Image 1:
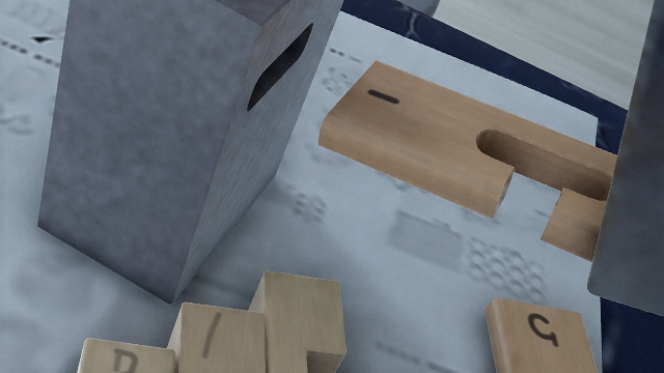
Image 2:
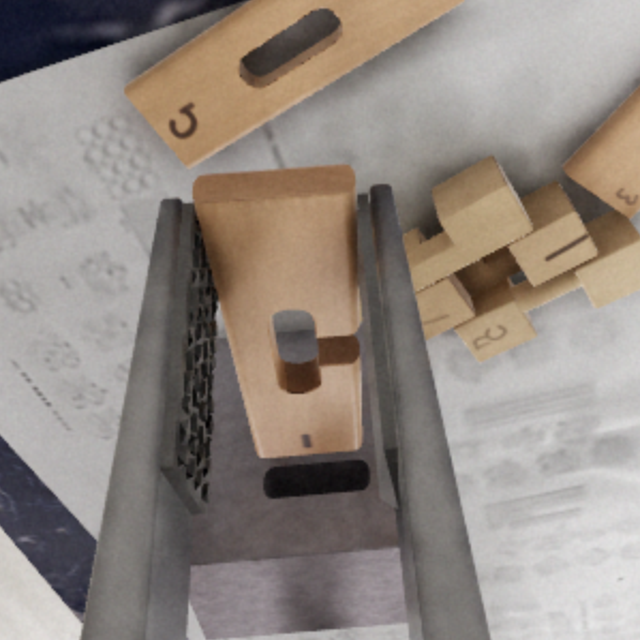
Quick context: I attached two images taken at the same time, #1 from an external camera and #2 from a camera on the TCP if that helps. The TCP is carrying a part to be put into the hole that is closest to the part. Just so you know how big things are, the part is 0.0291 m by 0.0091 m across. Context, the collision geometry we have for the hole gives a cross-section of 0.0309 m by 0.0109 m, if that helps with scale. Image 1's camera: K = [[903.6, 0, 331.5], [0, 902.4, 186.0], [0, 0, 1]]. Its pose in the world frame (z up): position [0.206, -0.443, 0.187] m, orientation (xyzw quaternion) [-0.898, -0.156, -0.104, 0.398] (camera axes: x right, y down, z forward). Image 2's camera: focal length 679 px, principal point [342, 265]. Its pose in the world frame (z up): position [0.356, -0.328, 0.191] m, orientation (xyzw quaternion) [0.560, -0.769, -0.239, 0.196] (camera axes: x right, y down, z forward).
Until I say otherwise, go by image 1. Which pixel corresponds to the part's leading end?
[348, 101]

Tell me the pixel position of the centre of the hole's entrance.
[281, 65]

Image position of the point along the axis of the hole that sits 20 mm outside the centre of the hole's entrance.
[358, 108]

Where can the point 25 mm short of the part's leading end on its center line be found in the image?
[451, 143]

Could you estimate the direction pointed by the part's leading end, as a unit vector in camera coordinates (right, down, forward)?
[-0.89, -0.39, 0.24]

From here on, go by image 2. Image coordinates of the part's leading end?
[309, 440]

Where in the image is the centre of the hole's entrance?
[316, 478]

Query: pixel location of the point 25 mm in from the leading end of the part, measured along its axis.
[302, 388]

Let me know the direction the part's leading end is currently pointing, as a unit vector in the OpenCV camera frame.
[0.03, 0.70, 0.72]

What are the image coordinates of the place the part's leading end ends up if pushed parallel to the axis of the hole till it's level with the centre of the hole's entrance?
[316, 479]

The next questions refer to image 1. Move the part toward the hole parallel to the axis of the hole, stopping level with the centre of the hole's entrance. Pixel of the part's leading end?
[281, 64]

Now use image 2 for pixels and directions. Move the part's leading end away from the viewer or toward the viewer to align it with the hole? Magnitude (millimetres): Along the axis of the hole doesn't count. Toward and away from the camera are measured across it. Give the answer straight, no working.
0.2 mm away

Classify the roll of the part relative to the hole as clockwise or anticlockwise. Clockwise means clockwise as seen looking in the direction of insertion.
anticlockwise

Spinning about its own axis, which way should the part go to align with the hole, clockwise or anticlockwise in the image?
It should go clockwise.

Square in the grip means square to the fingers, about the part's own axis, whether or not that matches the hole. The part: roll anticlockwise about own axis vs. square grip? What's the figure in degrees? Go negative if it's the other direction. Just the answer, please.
1

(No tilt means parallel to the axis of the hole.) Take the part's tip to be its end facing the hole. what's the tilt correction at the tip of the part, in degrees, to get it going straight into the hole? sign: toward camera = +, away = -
+10°

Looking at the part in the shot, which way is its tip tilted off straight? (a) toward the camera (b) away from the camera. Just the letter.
b

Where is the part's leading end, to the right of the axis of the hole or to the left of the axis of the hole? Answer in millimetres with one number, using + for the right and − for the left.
-0.1

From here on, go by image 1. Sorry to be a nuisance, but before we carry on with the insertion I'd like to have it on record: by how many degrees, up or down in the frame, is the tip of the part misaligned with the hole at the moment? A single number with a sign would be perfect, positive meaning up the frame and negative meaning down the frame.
-6°

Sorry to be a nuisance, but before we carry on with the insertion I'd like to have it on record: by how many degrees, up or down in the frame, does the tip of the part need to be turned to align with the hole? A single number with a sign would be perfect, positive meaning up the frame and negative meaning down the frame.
+6°
